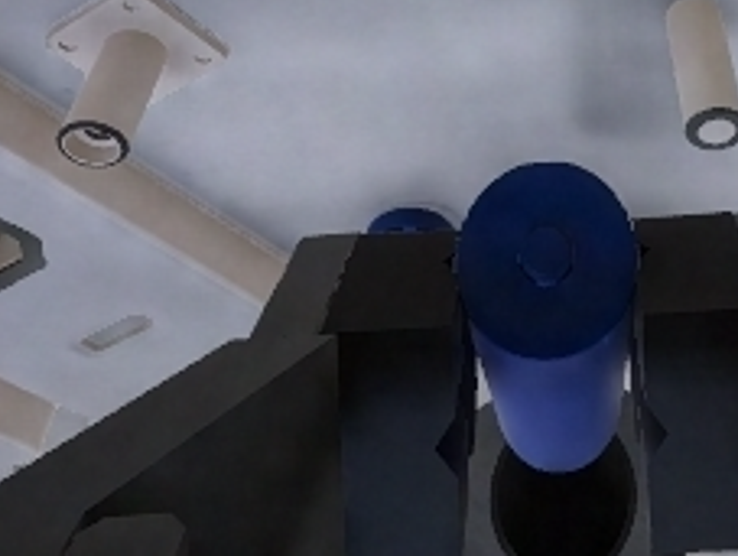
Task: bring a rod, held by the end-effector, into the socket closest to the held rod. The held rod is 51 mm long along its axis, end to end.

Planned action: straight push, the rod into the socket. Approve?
No. Tilt the rod's back end 14° further from the camera, pivoting on its leading end. Shift the rod 4.0 mm nearer to the camera. Then slide it straight in.
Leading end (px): (559, 394)
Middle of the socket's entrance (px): (563, 490)
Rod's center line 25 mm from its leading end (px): (554, 336)
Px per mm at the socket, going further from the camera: 9.7
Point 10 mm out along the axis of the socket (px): (559, 452)
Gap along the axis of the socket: 14.8 mm
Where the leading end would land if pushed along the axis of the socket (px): (563, 453)
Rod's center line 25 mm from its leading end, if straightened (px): (549, 274)
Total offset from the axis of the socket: 4.0 mm
